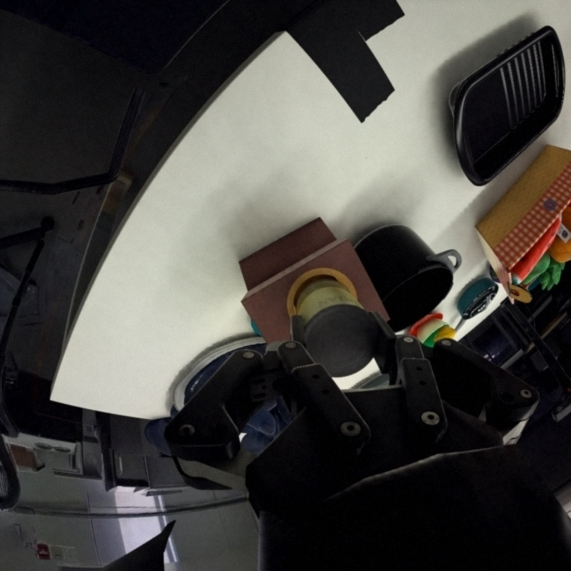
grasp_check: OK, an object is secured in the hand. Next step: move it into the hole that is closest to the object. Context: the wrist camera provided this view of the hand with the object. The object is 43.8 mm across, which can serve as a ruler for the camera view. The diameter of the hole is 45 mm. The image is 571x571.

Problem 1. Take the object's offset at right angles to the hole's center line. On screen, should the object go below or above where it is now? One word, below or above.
above
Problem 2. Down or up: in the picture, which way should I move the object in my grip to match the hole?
up
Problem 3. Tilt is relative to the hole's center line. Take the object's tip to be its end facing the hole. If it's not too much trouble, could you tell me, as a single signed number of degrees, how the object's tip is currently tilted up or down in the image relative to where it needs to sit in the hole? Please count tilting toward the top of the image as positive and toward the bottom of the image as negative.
+5.3°
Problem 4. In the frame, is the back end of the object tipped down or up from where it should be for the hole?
down
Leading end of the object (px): (325, 308)
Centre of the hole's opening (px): (322, 303)
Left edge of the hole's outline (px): (293, 303)
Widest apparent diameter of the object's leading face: 59 px
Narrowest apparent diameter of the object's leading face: 55 px
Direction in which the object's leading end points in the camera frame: [-0.01, -0.23, 0.97]
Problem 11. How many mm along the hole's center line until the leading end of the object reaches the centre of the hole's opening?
Hard to tell when looking along the axis: roughly 2 to 25 mm. A side view would settle it.
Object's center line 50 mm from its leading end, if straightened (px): (337, 327)
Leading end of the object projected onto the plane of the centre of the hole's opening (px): (323, 305)
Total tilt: 5.3 degrees
